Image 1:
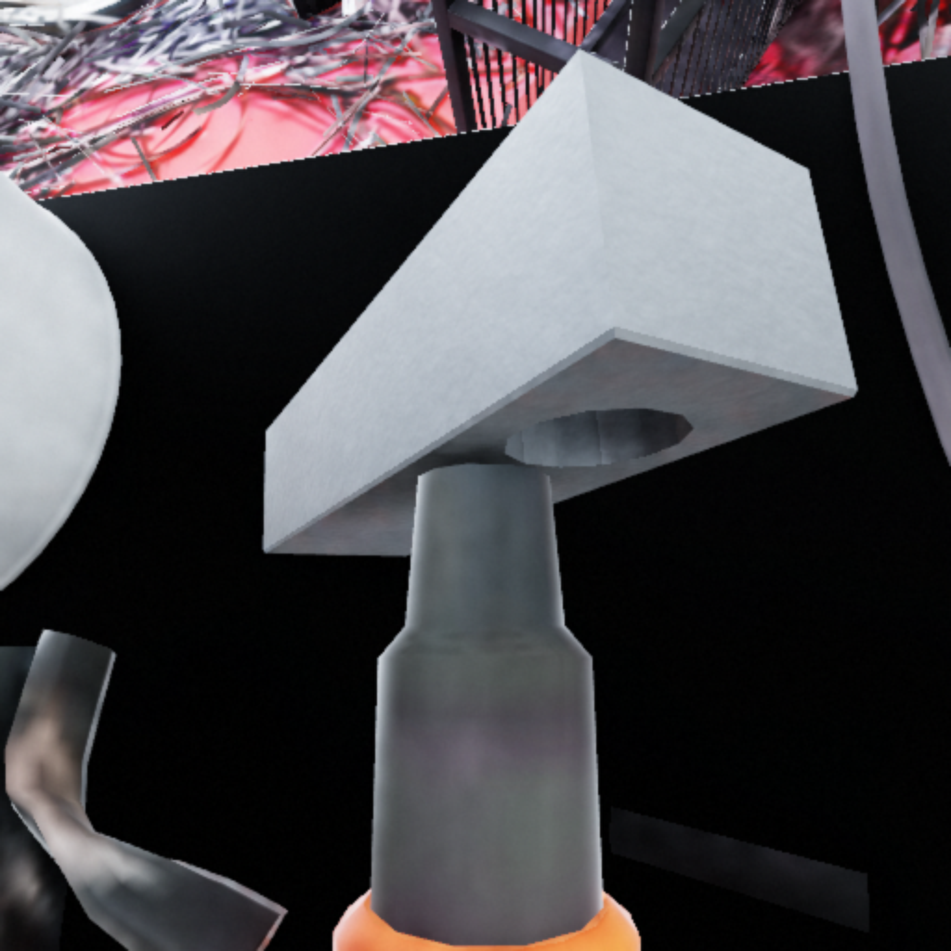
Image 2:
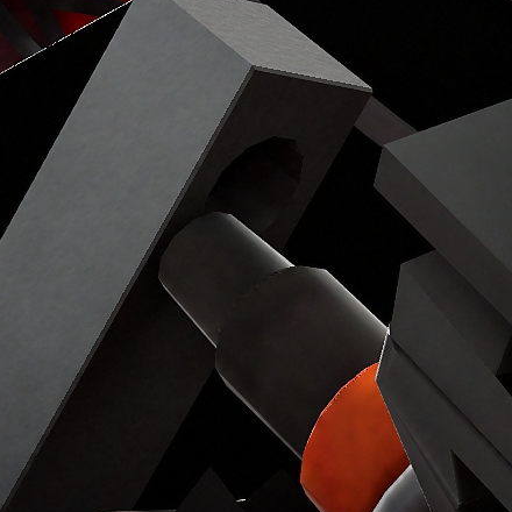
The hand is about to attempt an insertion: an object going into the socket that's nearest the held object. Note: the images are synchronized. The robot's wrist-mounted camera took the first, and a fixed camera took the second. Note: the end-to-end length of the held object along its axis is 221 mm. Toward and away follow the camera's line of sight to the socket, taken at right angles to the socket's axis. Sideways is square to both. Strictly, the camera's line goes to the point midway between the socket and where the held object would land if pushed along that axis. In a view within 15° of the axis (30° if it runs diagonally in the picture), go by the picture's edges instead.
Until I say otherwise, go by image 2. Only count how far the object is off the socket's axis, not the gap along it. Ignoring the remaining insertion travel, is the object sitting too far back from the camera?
No.
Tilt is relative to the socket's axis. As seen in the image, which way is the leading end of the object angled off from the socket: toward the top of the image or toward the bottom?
top
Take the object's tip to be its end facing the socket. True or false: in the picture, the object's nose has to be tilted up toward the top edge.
False
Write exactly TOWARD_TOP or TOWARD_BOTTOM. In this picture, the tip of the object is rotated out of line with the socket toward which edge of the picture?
TOWARD_TOP
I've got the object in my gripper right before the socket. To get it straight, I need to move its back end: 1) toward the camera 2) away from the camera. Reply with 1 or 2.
2
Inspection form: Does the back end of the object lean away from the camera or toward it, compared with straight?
The back end leans 2° toward the camera.
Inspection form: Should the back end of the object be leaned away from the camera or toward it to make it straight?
The back end should be leaned 2° away from the camera.
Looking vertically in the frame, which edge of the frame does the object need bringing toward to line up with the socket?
The top edge
